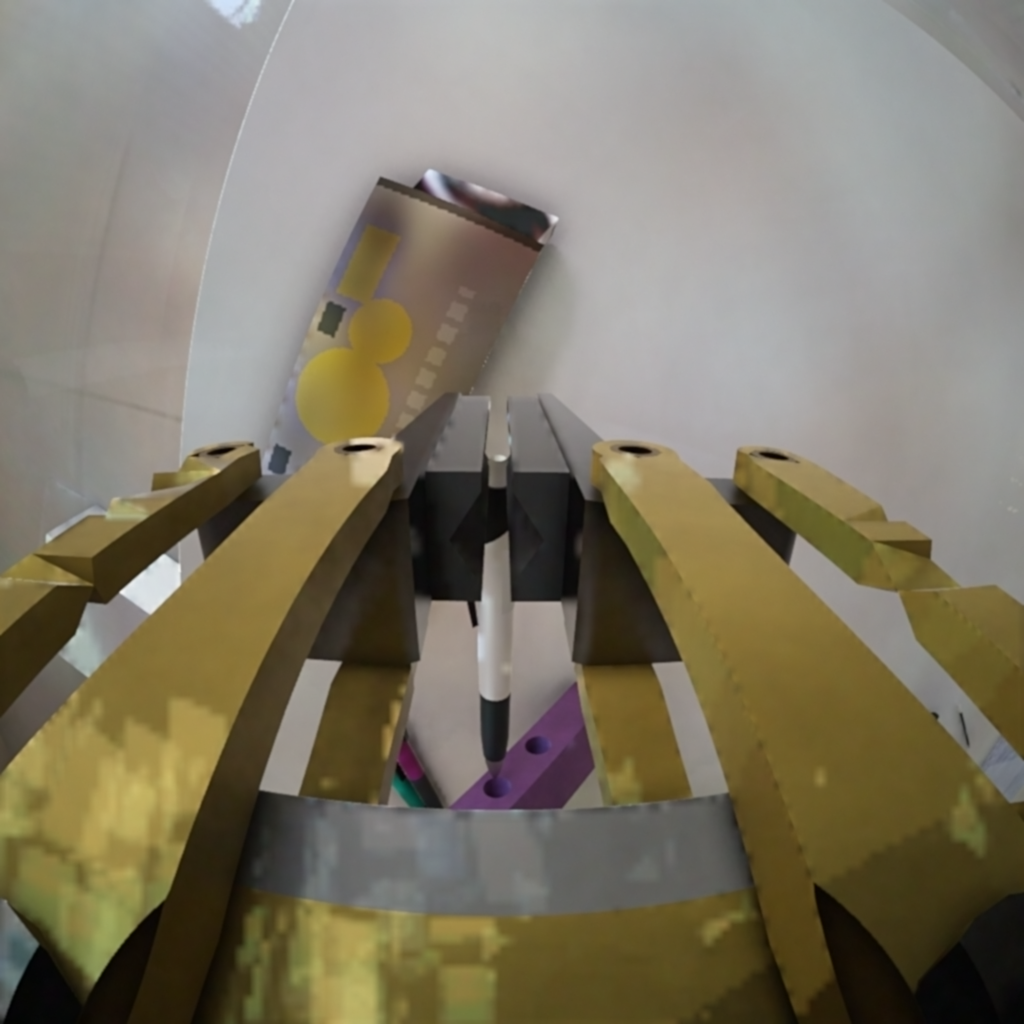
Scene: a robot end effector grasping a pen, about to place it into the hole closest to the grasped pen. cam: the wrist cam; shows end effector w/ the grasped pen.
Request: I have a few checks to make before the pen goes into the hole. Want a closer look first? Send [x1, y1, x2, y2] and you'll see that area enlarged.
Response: [450, 700, 570, 820]
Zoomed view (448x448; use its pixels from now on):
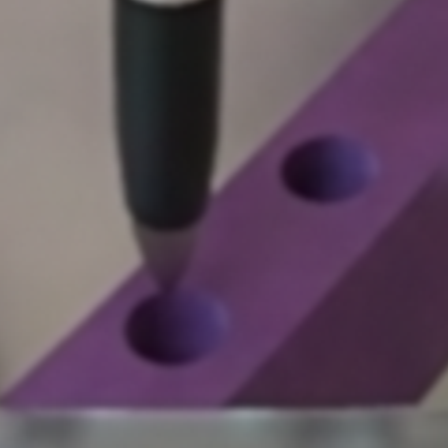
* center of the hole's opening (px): (175, 326)
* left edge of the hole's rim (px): (122, 335)
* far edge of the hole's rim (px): (168, 289)
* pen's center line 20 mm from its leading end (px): (167, 184)
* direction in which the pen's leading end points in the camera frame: [-0.03, 0.89, 0.45]
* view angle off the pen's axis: 34°
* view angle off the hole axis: 40°
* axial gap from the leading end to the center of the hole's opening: 7.0 mm
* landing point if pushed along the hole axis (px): (173, 326)
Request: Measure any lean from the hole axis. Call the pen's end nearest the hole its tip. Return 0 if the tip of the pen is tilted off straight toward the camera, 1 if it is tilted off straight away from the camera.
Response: 1
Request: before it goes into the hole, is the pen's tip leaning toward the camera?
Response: no
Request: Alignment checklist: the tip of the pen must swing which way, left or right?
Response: right
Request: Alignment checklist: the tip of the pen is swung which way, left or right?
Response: left
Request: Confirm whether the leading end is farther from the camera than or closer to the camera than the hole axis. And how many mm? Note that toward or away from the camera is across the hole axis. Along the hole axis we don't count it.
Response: 0.1 mm farther
